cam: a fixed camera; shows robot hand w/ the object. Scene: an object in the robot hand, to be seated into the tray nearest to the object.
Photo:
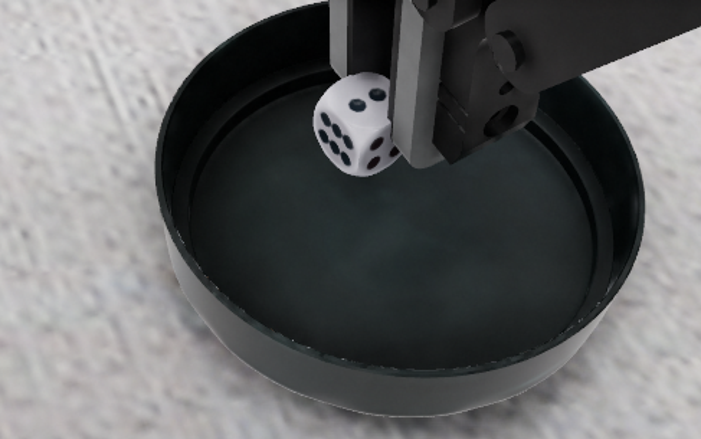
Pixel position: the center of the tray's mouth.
(406, 167)
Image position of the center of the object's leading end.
(360, 147)
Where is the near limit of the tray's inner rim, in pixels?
(376, 366)
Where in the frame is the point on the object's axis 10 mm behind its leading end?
(366, 106)
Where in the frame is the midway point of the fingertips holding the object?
(427, 69)
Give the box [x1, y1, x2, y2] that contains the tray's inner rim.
[162, 0, 638, 368]
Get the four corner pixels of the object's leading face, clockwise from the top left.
(310, 140), (365, 111), (409, 155), (354, 185)
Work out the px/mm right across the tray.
6.1
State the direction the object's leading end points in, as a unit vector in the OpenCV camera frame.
[-0.16, 0.57, 0.81]
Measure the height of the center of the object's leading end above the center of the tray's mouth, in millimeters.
3.6
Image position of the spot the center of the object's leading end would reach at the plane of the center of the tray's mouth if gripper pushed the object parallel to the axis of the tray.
(358, 162)
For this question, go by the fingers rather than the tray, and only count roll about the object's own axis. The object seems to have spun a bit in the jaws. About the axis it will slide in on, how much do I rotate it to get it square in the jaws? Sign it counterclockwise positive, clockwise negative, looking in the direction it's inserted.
-6°
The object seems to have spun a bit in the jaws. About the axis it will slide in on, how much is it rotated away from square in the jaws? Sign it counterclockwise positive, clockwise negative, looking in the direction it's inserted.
6°
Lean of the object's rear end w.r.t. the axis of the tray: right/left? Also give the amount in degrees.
0°
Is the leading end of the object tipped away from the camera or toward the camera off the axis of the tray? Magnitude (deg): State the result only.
1° away
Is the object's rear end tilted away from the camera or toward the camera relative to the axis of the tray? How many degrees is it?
1° toward
